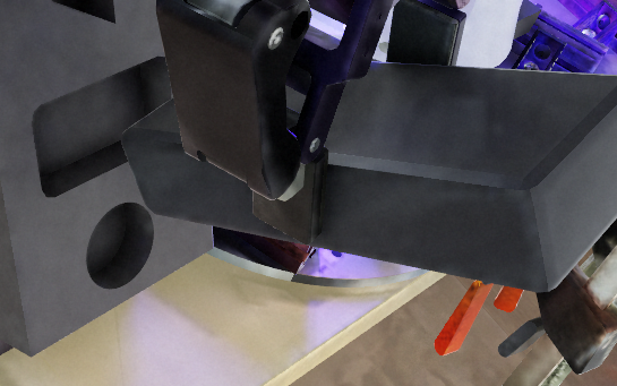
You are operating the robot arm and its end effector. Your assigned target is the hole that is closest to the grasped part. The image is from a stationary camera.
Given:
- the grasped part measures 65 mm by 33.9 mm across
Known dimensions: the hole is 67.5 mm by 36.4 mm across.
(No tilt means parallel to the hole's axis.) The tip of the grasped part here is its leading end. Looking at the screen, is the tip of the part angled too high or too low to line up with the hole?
Too low
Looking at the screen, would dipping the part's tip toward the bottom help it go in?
No
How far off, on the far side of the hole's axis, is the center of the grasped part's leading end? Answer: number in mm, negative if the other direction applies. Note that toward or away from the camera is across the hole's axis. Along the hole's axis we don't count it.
7
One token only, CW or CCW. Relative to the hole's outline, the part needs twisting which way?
CW
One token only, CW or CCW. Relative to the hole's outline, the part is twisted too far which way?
CCW
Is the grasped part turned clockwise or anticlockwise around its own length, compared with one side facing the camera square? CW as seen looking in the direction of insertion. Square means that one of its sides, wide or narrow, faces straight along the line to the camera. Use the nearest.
Anticlockwise
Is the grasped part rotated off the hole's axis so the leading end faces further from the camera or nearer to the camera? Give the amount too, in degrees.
7° further
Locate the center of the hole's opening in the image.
x=107, y=125
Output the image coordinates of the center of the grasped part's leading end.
x=190, y=131
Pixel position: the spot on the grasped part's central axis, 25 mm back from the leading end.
x=239, y=137
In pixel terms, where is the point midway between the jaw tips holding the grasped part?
x=357, y=171
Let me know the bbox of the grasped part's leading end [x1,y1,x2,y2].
[115, 53, 257, 212]
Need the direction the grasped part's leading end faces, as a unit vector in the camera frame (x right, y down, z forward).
[-0.73, -0.17, 0.67]
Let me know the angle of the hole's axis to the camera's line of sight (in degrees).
46
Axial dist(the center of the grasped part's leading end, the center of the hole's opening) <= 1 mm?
No
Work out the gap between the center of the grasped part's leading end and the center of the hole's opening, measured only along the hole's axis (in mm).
33
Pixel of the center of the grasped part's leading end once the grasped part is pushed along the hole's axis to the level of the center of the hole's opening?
x=127, y=109
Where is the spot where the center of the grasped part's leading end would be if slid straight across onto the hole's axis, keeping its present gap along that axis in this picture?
x=170, y=148
